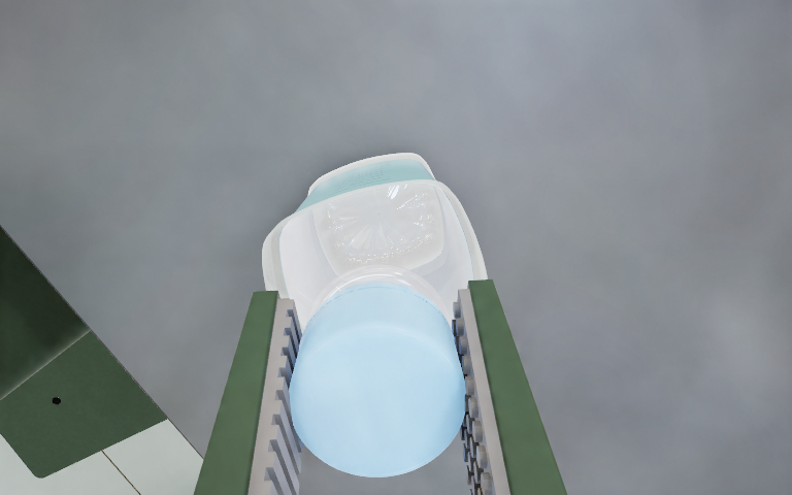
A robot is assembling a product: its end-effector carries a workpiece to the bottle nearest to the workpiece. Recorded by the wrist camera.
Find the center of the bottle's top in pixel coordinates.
(378, 335)
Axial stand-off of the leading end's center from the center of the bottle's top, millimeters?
13.9 mm
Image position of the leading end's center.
(378, 352)
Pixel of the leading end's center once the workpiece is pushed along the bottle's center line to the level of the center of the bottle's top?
(378, 325)
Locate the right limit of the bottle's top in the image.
(451, 335)
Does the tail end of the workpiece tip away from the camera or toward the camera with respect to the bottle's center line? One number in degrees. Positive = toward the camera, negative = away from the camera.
-2.8
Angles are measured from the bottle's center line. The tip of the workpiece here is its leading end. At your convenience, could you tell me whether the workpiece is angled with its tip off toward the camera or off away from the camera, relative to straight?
Toward
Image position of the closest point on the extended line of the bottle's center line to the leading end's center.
(378, 363)
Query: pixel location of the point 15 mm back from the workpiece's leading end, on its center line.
(378, 394)
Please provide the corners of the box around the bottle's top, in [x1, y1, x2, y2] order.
[305, 265, 451, 400]
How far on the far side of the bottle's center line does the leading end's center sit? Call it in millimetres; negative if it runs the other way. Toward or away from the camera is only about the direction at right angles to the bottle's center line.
-2.3
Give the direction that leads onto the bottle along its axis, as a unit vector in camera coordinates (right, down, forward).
[-0.03, -0.25, 0.97]
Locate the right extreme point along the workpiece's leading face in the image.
(454, 352)
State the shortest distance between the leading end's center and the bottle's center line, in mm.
2.3 mm
